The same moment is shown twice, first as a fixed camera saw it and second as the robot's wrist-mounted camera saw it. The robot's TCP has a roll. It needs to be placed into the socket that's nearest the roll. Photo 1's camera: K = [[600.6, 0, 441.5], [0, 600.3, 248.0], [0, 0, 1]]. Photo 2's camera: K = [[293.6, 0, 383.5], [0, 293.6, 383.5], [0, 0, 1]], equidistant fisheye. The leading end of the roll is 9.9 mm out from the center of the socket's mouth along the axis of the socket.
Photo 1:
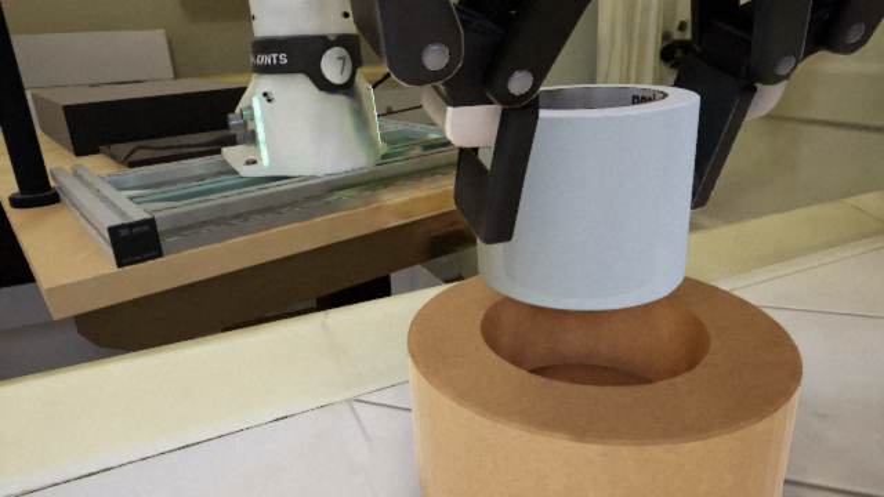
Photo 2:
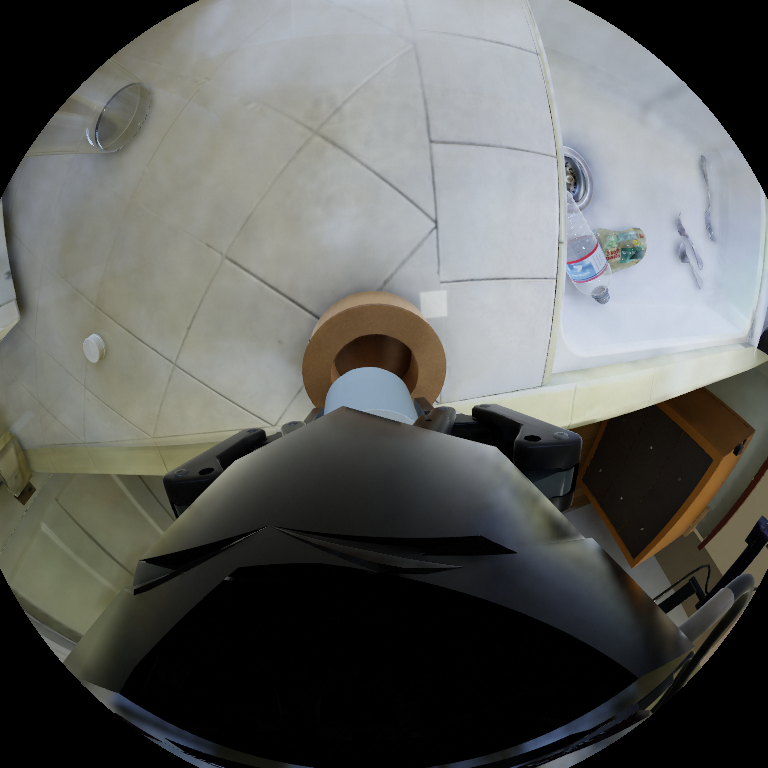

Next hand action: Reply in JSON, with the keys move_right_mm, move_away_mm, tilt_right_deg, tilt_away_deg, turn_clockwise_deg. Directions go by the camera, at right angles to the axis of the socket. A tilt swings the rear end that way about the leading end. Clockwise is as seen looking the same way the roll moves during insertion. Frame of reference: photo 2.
{"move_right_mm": 6.4, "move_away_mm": -16.5, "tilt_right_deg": -1, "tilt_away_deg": 1, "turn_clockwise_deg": 0}

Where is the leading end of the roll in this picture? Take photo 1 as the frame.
(577, 266)

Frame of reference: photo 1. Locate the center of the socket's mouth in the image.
(590, 325)

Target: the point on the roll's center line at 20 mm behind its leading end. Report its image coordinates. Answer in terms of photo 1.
(579, 199)

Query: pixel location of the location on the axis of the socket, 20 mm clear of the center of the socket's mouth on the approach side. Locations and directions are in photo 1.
(593, 254)

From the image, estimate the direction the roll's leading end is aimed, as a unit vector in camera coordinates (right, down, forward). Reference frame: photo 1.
[0.06, 0.93, 0.36]

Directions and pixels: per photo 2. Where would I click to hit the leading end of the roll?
(368, 405)

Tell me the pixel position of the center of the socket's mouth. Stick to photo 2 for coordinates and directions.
(375, 375)

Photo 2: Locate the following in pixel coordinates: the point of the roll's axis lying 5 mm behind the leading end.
(368, 409)

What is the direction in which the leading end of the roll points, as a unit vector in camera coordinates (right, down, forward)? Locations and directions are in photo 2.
[-0.11, -0.47, 0.87]

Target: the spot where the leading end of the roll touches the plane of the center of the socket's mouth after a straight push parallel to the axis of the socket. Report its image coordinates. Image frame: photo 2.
(367, 397)

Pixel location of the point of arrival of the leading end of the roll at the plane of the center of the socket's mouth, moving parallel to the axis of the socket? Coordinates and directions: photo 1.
(576, 298)

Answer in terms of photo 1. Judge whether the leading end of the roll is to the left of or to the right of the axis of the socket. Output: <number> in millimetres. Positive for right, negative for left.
-4.0

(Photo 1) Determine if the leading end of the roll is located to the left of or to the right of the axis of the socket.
left
